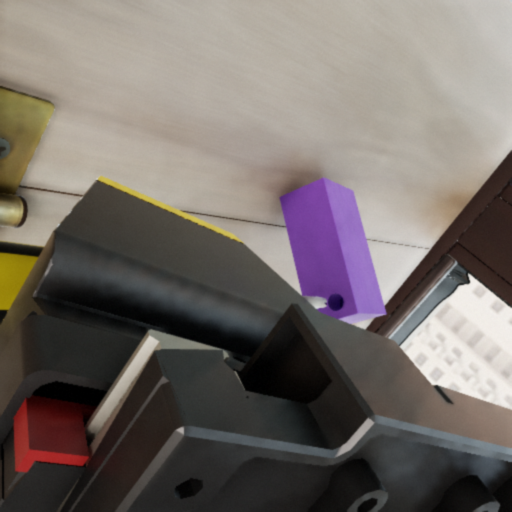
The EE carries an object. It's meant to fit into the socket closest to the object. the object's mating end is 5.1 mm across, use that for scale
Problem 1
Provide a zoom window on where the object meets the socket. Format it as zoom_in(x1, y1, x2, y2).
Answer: zoom_in(280, 270, 380, 370)
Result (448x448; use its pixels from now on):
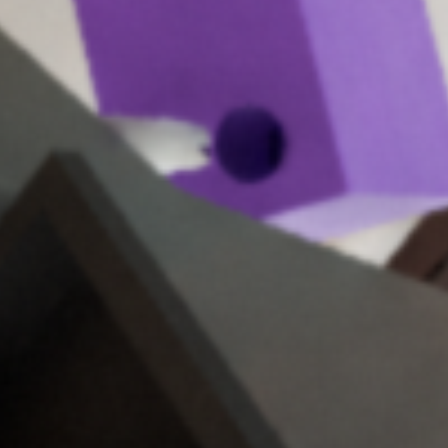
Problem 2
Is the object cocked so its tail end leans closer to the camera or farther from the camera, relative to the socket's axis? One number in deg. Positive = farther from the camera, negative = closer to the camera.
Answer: -1
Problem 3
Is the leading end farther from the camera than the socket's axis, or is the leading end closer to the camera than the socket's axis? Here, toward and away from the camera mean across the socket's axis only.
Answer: closer
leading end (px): [203, 147]
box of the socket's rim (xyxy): [214, 104, 285, 183]
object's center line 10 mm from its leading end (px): [157, 144]
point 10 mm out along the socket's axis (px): [205, 141]
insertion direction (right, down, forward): [0.57, 0.10, 0.82]
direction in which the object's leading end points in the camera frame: [0.55, 0.10, 0.83]
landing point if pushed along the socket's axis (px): [262, 151]
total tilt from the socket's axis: 1 degree
